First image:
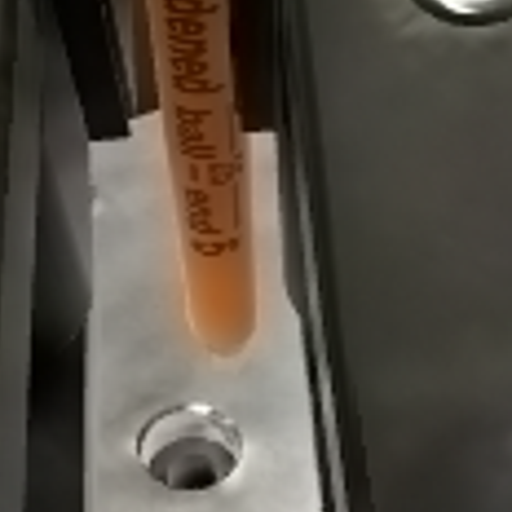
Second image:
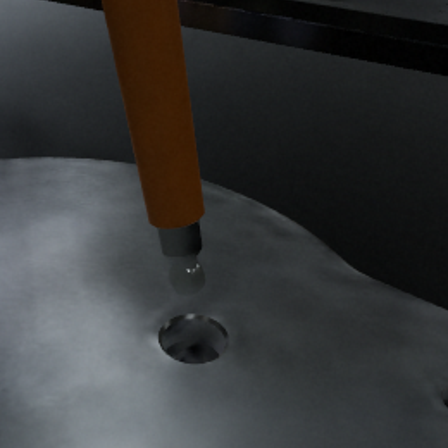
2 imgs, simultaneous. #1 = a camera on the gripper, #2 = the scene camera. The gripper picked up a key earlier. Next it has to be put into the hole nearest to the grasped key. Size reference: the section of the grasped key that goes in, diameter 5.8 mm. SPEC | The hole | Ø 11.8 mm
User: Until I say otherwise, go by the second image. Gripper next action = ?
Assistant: Swing the key's rear end 12° right and 8° closer to the camera, pivoting on its lower end. Move the key 6 mm farther from the camera. Then slide it straight in.
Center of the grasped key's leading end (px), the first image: [227, 357]
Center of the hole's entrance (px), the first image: [189, 446]
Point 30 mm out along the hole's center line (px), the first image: [171, 293]
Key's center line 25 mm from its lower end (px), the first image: [218, 262]
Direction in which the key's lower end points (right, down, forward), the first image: [0.02, 0.63, 0.78]
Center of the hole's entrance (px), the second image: [193, 338]
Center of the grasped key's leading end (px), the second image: [189, 289]
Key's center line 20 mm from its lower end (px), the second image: [165, 149]
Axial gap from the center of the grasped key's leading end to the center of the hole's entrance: 16 mm
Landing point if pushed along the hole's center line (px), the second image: [184, 359]
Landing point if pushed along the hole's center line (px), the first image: [233, 432]

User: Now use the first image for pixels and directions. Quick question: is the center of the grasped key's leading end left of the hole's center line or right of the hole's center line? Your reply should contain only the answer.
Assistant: Right

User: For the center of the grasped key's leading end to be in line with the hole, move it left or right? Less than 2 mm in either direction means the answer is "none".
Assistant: Left
